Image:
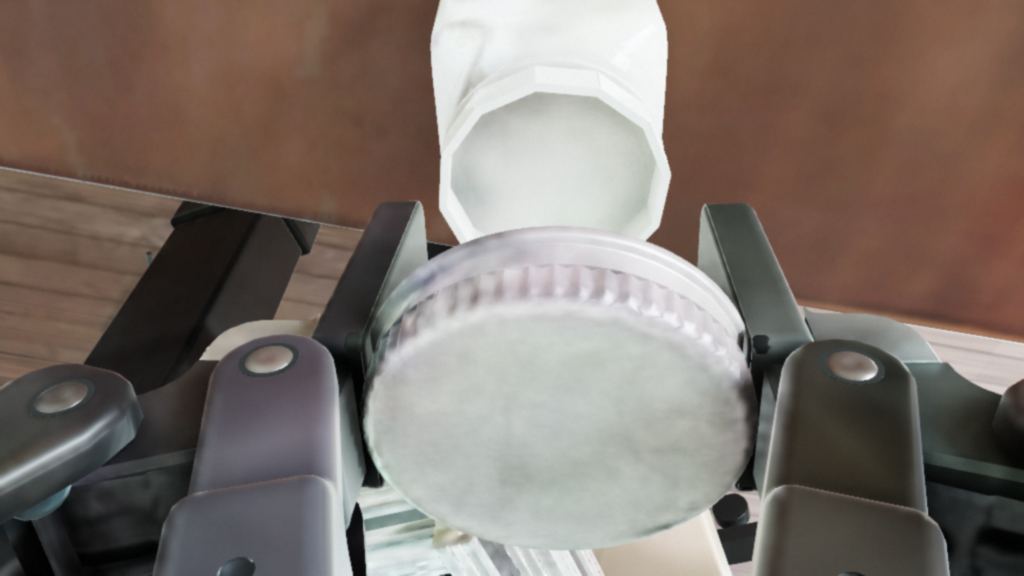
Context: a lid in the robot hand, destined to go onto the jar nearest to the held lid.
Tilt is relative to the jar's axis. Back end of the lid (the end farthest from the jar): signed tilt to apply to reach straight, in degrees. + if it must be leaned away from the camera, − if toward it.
-4°

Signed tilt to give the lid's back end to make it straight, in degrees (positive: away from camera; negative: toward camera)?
-4°

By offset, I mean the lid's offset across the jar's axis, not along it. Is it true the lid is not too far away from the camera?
Yes
